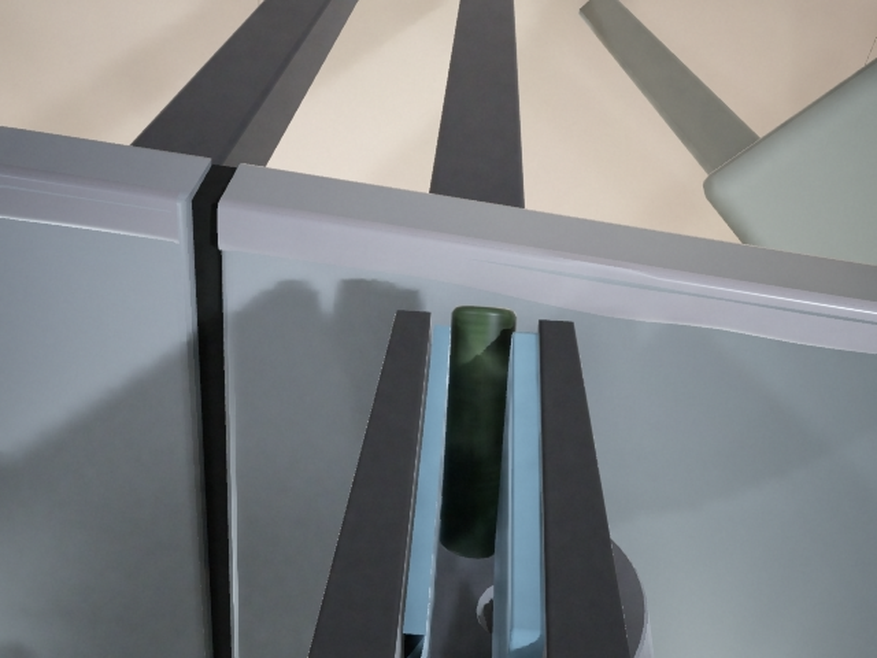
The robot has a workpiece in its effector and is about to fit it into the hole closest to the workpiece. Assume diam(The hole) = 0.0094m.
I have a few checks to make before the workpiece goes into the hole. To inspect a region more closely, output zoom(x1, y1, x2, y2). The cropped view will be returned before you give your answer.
zoom(250, 188, 720, 658)
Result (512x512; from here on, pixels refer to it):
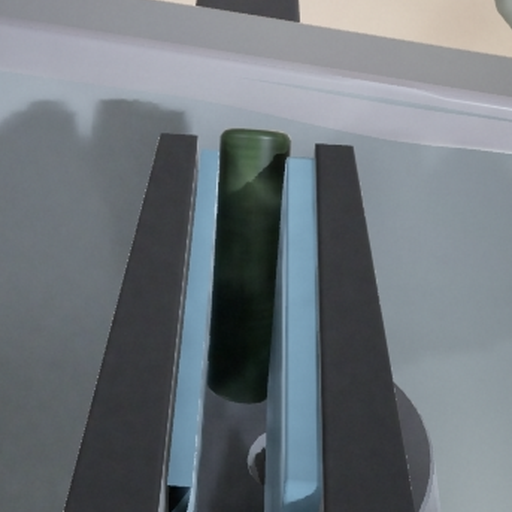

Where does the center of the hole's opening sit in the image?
(284, 457)

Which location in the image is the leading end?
(238, 396)

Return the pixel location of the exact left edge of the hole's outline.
(247, 467)

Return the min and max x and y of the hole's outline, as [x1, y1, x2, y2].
[247, 426, 322, 490]

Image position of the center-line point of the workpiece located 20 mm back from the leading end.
(249, 243)

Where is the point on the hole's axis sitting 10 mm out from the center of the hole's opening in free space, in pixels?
(270, 404)

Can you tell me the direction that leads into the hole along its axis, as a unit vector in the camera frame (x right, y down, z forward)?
[0.22, 0.81, 0.55]

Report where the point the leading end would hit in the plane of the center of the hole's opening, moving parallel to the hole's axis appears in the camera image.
(252, 442)

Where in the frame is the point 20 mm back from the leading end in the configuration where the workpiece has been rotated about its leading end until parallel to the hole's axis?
(203, 277)

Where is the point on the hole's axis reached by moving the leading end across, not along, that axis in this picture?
(272, 410)

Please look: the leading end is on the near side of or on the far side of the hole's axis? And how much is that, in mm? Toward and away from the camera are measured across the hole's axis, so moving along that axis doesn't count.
3.6 mm to the far side

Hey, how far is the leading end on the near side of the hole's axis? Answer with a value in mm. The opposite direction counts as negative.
-3.6

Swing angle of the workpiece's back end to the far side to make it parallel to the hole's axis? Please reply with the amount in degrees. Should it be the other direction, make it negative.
-17

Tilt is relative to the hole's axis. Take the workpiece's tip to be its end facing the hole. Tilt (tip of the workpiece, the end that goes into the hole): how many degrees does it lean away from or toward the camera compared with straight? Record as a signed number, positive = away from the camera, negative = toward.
-17°
